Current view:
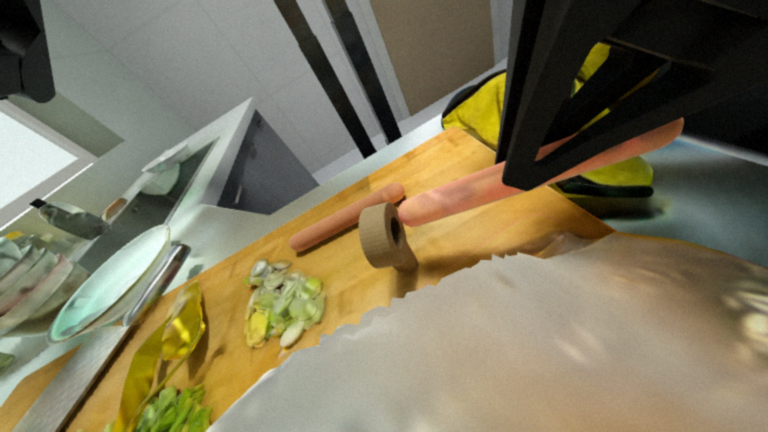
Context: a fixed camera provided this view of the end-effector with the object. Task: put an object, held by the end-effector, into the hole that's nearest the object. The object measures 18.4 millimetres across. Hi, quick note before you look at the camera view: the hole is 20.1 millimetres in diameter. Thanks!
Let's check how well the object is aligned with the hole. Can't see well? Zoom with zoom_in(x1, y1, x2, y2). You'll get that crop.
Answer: zoom_in(360, 140, 530, 310)
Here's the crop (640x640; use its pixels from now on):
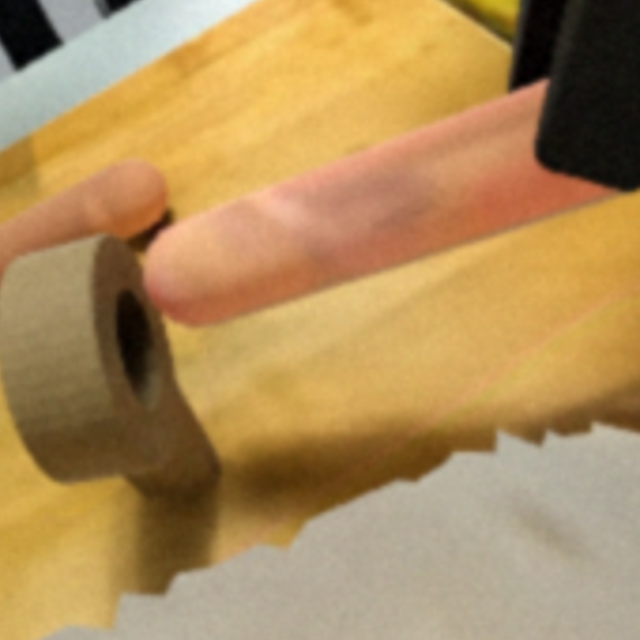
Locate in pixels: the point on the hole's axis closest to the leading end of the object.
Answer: (149, 346)
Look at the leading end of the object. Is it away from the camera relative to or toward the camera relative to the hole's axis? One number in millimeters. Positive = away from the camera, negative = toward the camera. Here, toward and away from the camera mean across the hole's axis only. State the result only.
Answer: 7.5
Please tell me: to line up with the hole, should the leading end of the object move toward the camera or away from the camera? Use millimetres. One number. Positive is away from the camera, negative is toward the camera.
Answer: -7.5
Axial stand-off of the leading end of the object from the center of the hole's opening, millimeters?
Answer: 1.8 mm
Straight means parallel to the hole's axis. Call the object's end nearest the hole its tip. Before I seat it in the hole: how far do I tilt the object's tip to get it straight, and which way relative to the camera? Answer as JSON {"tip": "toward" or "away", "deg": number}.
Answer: {"tip": "toward", "deg": 6}
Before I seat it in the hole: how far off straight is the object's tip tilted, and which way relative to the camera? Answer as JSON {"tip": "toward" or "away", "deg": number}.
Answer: {"tip": "away", "deg": 6}
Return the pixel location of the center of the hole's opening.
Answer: (139, 348)
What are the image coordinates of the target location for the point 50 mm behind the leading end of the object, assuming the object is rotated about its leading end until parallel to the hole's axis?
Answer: (456, 214)
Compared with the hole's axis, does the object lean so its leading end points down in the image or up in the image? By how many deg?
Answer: Down, 5 deg
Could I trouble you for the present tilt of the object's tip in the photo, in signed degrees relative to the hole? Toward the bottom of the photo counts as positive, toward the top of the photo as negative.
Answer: +5°
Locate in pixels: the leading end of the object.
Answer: (148, 290)
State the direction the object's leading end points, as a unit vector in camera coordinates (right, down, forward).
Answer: [-0.85, 0.31, 0.42]
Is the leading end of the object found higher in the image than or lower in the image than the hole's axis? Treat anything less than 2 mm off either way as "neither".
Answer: Higher
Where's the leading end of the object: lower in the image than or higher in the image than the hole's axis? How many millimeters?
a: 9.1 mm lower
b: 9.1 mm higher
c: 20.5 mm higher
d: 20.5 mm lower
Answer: b
